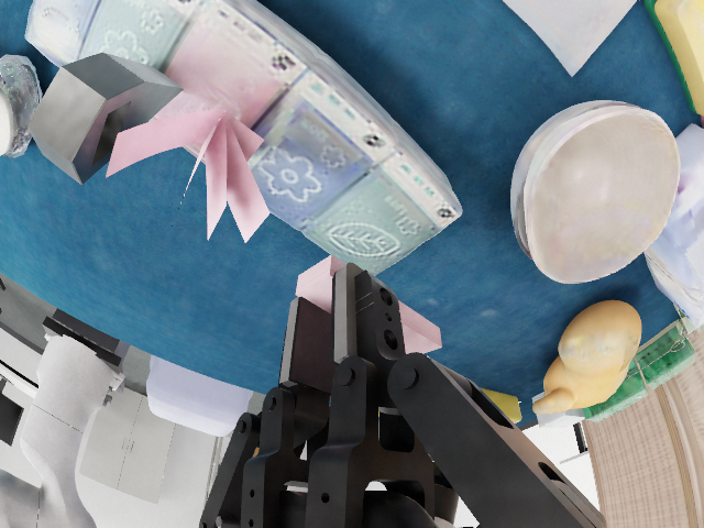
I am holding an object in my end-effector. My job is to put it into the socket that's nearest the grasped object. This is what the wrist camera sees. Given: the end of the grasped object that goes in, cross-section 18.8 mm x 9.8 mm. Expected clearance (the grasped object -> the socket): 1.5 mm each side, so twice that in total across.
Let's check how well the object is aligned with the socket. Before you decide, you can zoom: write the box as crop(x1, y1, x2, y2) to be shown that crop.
crop(20, 20, 380, 380)
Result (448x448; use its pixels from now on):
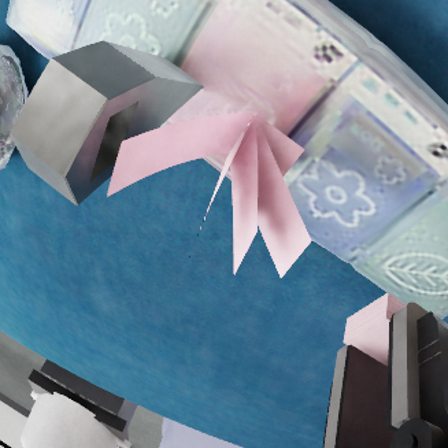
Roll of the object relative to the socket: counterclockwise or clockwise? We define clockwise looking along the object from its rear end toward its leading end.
Counterclockwise
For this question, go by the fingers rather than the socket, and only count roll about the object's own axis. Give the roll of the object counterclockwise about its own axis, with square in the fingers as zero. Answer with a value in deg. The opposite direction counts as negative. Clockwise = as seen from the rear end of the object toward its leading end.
5
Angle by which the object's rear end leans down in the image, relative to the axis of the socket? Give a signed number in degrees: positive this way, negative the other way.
-1
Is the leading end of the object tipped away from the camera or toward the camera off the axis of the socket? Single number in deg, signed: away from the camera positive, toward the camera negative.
-5
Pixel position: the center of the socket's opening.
(112, 141)
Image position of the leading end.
(365, 318)
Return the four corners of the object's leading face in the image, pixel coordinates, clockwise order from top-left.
(347, 318), (388, 292), (385, 318), (343, 342)
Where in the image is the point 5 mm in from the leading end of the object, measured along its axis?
(377, 326)
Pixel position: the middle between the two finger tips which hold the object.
(396, 358)
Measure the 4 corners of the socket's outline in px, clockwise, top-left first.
(109, 117), (139, 100), (115, 161), (89, 182)
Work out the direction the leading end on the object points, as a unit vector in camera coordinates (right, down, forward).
[-0.69, -0.48, -0.55]
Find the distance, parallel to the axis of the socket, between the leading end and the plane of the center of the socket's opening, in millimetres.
88 mm
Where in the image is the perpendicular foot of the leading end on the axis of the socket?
(364, 315)
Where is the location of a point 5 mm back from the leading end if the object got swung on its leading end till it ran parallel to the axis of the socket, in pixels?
(377, 326)
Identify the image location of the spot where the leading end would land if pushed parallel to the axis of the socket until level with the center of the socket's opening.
(109, 142)
